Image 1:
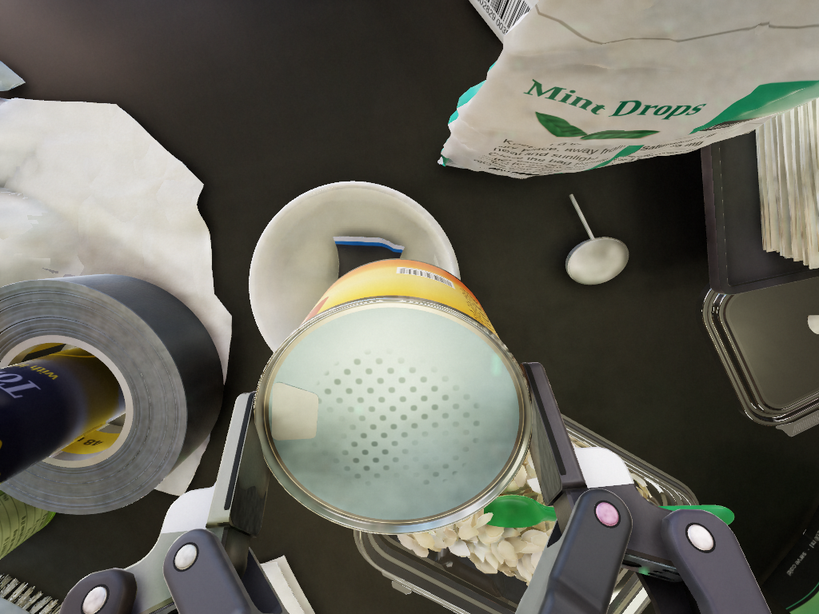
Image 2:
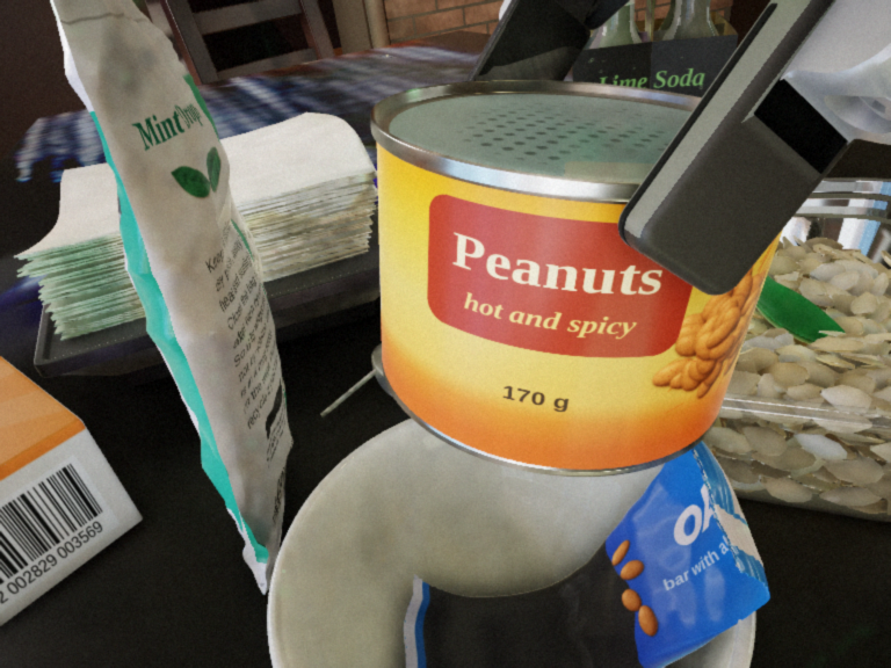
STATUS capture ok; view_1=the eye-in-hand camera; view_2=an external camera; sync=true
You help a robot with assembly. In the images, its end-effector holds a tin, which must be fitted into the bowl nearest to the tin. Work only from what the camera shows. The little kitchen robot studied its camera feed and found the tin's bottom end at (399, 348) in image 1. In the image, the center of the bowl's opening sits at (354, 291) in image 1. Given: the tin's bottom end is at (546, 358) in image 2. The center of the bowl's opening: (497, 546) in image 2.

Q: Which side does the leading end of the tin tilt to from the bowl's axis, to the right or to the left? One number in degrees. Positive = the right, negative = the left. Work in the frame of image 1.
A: 0

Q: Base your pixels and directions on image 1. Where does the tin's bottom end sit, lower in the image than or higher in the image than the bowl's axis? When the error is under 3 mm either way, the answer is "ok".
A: Lower

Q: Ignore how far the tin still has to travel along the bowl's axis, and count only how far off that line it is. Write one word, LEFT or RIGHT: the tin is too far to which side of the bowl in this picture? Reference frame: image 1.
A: RIGHT

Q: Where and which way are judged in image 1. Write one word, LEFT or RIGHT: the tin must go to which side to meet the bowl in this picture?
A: LEFT

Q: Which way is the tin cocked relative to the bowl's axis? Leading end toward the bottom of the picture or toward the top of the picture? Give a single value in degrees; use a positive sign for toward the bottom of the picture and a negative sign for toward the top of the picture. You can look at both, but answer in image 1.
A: -10

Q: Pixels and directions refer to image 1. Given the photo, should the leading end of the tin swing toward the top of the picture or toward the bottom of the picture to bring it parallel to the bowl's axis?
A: Down
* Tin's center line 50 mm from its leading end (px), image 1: (394, 412)
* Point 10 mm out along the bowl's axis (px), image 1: (351, 293)
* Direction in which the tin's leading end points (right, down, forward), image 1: [0.00, -0.32, 0.95]
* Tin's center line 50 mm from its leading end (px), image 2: (575, 162)
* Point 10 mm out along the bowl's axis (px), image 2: (494, 520)
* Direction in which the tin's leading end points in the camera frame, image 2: [-0.04, 0.85, 0.53]
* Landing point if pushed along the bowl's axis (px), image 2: (551, 456)
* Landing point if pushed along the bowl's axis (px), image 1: (401, 331)

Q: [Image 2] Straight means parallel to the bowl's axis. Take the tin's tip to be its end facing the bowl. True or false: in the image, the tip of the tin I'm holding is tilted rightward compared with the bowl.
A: False
